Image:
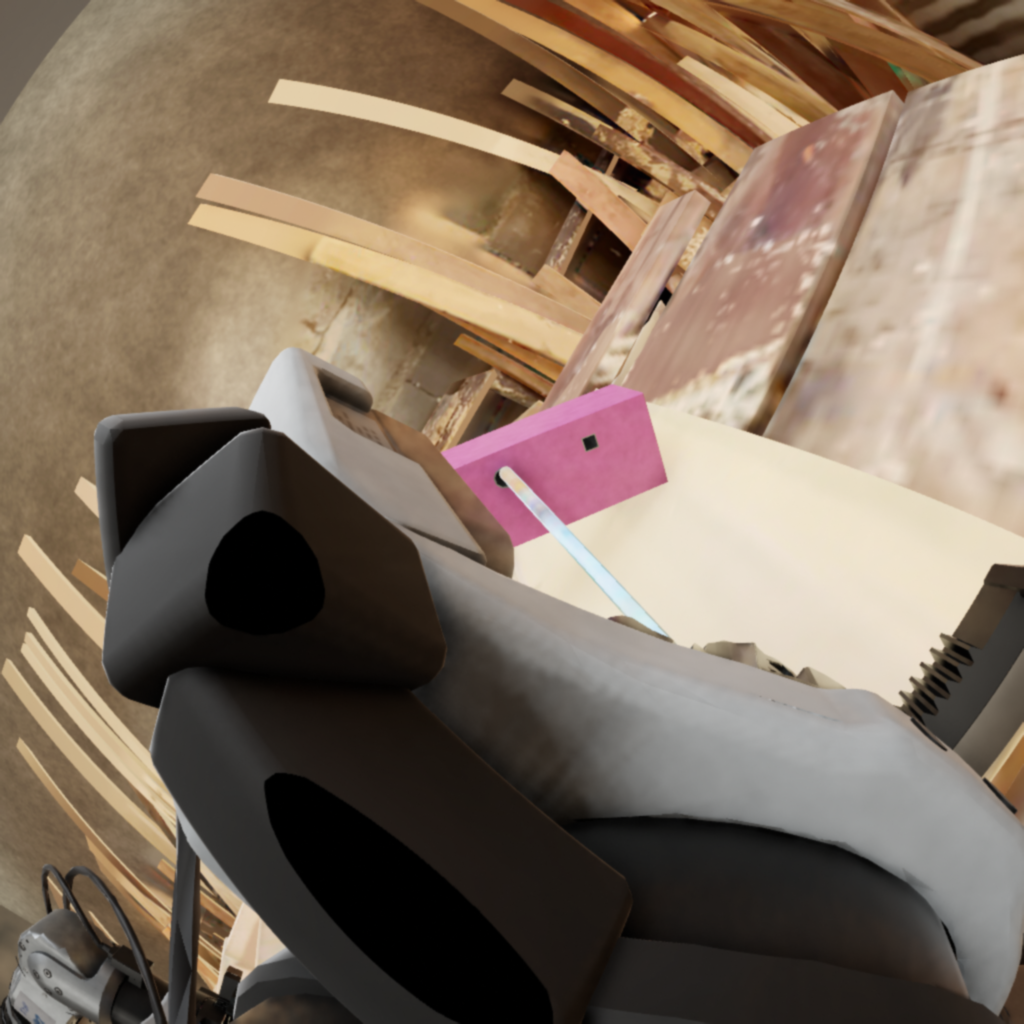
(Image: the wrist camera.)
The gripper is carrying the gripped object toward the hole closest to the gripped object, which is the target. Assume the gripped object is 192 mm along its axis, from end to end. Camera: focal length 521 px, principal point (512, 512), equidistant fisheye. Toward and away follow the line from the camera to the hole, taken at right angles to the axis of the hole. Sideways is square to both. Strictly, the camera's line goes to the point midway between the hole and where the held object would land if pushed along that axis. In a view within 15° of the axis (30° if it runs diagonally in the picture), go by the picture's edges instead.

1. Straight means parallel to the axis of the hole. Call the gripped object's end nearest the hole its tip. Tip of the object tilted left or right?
Left
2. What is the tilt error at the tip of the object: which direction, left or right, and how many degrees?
Left, 6°
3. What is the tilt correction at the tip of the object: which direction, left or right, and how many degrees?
Right, 6°
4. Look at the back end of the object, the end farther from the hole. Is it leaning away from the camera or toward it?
Away
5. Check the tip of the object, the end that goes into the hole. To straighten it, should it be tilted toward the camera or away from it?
Away from it
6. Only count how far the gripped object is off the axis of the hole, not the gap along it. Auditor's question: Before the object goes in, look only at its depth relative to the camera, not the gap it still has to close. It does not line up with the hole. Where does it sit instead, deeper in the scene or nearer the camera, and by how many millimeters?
Nearer the camera, 3.4 mm
